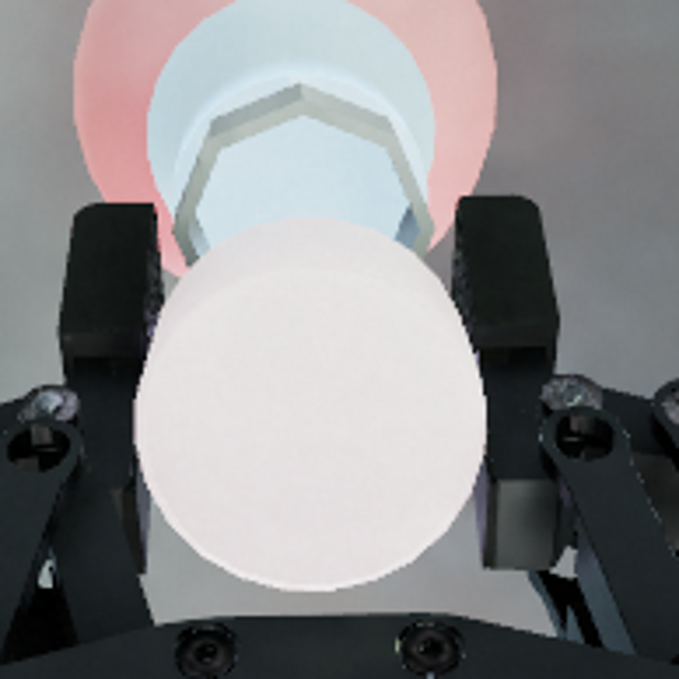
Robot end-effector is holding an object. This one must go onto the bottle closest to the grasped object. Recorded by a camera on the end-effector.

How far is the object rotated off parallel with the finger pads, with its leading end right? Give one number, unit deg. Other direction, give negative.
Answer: 0
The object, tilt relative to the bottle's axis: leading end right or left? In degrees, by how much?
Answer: 1° right
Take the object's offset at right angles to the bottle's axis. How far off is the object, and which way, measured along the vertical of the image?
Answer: 12.9 mm toward the bottom
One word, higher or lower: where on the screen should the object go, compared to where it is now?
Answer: higher
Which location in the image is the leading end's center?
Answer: [309, 373]
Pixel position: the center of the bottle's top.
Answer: [303, 231]
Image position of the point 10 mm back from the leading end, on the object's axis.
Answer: [310, 406]
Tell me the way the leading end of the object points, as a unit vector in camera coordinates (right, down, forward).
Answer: [0.00, -0.20, 0.98]
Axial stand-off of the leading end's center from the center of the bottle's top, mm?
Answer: Can't tell exactly when looking along the axis: roughly 0 to 8 mm. A look from the side would settle it.
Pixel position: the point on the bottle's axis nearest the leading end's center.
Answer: [304, 238]
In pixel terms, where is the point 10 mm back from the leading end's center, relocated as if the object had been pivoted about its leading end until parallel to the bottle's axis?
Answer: [312, 406]
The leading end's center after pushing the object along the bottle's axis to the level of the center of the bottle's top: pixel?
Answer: [308, 363]
